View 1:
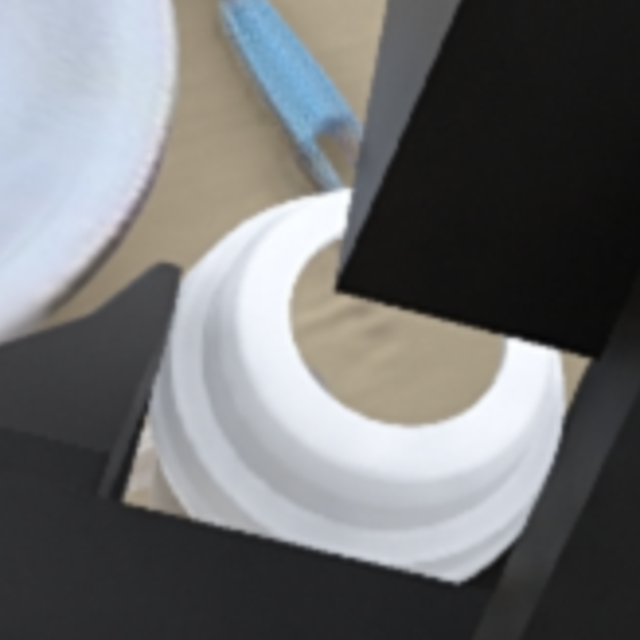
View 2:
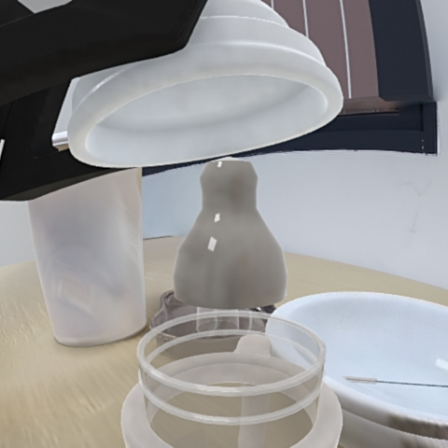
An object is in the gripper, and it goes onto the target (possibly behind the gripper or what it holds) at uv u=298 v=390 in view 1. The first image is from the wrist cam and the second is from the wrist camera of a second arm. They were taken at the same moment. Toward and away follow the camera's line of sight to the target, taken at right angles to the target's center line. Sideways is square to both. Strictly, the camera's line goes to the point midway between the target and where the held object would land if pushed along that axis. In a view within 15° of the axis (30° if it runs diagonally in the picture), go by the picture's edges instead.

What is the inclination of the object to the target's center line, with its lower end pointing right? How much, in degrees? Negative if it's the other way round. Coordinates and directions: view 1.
1
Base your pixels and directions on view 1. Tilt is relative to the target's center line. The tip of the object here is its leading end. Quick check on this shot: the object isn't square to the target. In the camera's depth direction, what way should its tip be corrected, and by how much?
Toward the camera, 11°
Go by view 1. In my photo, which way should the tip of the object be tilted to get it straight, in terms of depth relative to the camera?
Toward the camera
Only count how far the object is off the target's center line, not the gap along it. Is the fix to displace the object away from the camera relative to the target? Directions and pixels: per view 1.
Yes
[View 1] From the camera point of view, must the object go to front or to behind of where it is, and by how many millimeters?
To behind, 1.5 mm
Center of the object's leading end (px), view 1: (353, 404)
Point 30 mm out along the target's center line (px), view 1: (377, 251)
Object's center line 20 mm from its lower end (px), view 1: (392, 335)
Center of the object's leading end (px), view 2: (207, 130)
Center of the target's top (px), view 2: (228, 159)
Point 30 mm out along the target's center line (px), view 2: (225, 36)
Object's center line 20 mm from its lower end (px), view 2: (189, 48)
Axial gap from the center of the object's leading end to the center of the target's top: 5.4 mm
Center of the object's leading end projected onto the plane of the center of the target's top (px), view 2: (208, 156)
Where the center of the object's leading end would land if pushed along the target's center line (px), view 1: (339, 426)
